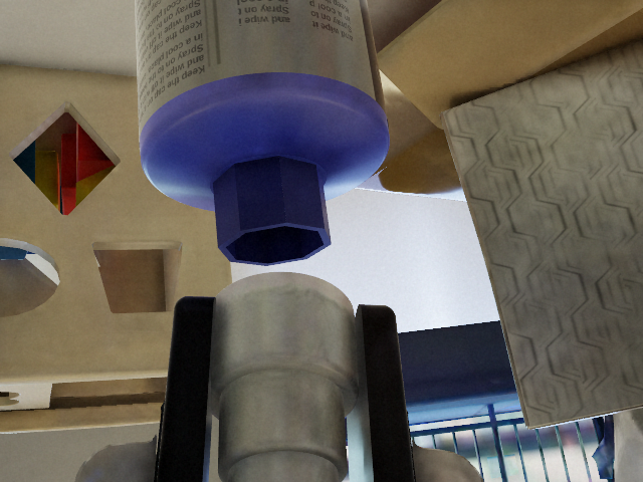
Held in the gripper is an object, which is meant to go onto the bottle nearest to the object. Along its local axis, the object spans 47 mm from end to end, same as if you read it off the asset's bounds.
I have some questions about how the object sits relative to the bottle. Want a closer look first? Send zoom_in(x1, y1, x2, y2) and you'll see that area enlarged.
zoom_in(130, 82, 530, 482)
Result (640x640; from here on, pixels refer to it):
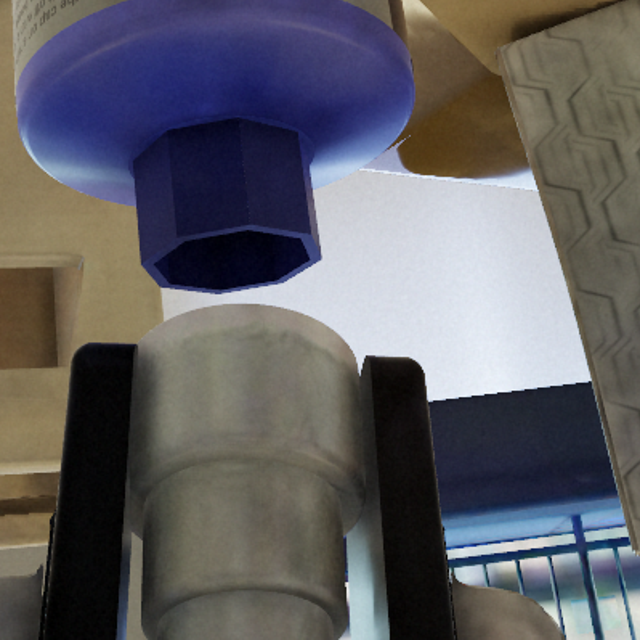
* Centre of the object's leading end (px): [242, 375]
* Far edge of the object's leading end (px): [245, 439]
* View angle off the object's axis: 54.3°
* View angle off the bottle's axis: 69.5°
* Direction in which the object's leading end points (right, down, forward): [-0.03, -0.75, 0.66]
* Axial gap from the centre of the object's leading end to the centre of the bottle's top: 14.0 mm
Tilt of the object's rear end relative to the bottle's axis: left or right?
Left
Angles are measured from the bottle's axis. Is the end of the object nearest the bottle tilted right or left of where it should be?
right
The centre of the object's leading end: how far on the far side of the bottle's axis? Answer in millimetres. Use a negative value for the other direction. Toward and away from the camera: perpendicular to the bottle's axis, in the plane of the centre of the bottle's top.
0.4
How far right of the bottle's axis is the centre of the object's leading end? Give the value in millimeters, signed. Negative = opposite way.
-0.3
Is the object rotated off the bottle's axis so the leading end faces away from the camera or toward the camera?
Away
